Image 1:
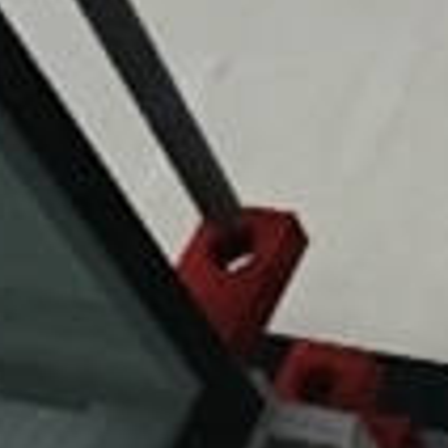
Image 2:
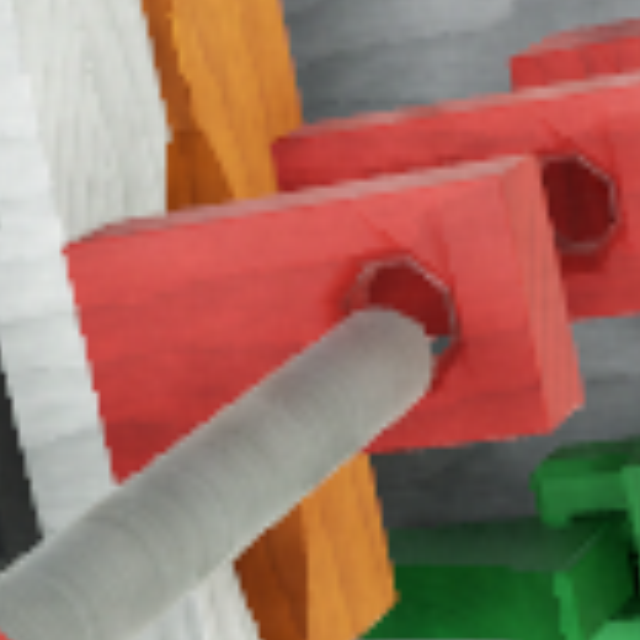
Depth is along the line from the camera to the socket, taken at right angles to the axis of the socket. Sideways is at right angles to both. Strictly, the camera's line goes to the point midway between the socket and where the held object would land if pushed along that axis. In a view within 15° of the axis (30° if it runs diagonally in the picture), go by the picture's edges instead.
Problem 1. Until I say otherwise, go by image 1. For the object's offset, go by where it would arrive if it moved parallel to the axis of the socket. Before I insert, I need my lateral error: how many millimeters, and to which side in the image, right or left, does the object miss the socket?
2 mm, right
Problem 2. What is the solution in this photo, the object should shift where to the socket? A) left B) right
A
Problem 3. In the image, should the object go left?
Yes
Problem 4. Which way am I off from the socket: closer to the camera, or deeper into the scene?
Deeper into the scene.
